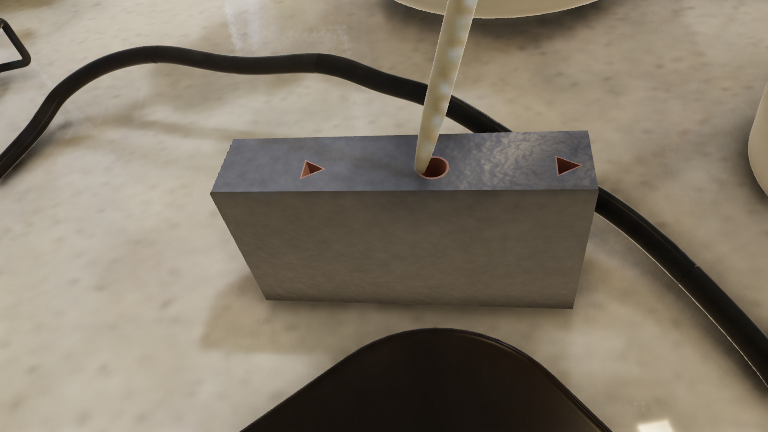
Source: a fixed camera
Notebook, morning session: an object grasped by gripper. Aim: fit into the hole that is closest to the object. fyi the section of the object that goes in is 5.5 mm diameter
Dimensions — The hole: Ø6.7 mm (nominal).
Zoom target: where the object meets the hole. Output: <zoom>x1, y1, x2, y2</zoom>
<zoom>350, 40, 510, 200</zoom>
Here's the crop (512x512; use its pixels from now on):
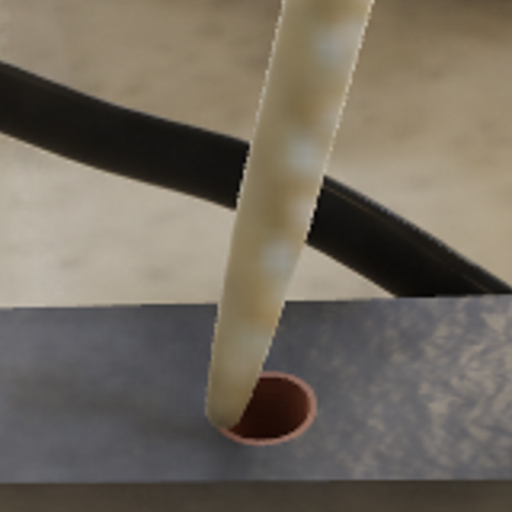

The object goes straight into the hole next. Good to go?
No. Tilt the object's tail end 17.7° left and 12.3° towards the camera, pivoting on its lower end. Move the object 3 mm right and 2 mm away from the camera. Then push it straight in.
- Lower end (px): [221, 423]
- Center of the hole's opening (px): [264, 407]
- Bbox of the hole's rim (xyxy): [219, 376, 309, 440]
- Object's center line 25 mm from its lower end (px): [301, 103]
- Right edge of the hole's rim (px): [310, 402]
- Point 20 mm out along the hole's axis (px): [243, 191]
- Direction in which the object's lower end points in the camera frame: [-0.17, 0.79, 0.58]

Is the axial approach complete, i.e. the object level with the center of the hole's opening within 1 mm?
Yes
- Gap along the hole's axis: 1 mm
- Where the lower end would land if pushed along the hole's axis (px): [222, 432]
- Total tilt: 21.5°
